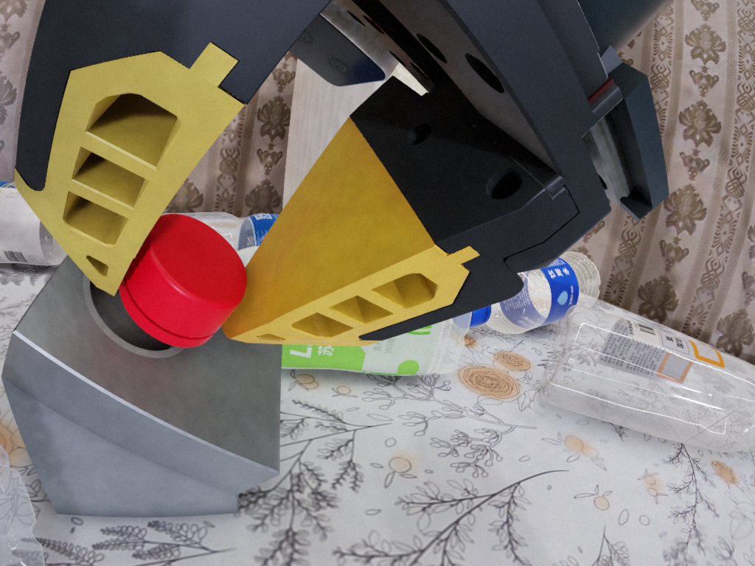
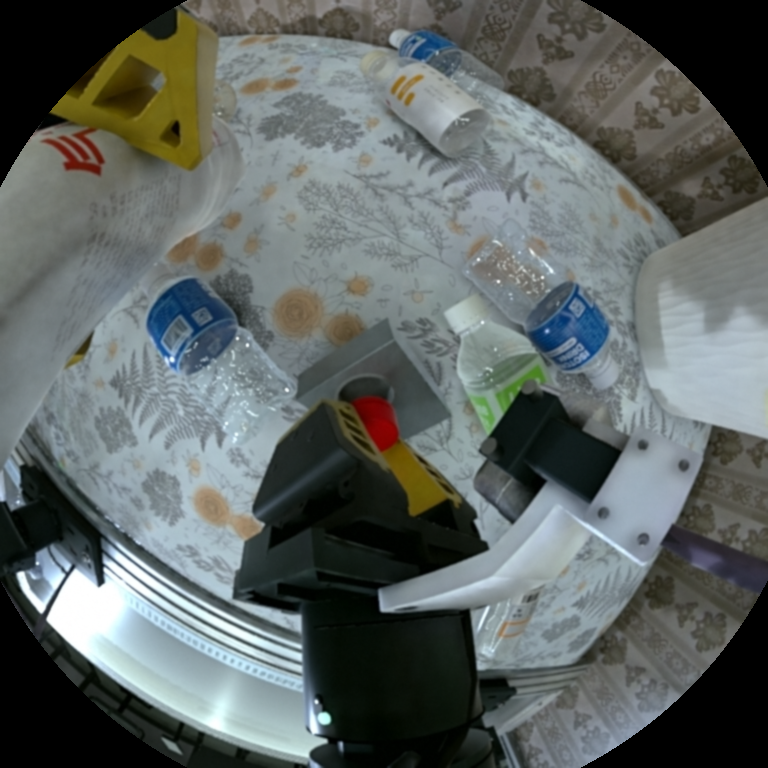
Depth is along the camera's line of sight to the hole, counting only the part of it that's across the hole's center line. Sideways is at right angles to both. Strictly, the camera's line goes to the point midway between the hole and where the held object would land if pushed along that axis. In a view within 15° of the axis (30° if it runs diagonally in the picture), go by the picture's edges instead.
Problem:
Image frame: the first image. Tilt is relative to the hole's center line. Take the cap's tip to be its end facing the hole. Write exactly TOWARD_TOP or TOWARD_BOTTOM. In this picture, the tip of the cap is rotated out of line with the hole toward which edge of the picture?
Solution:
TOWARD_BOTTOM
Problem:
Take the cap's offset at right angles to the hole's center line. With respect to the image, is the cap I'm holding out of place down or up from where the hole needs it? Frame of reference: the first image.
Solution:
down
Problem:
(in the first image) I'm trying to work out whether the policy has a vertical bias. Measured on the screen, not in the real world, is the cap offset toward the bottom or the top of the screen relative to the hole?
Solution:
Bottom
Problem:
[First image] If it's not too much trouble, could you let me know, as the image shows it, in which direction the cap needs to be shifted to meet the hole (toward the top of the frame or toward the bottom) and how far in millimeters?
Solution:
Toward the top of the frame, 5.9 mm
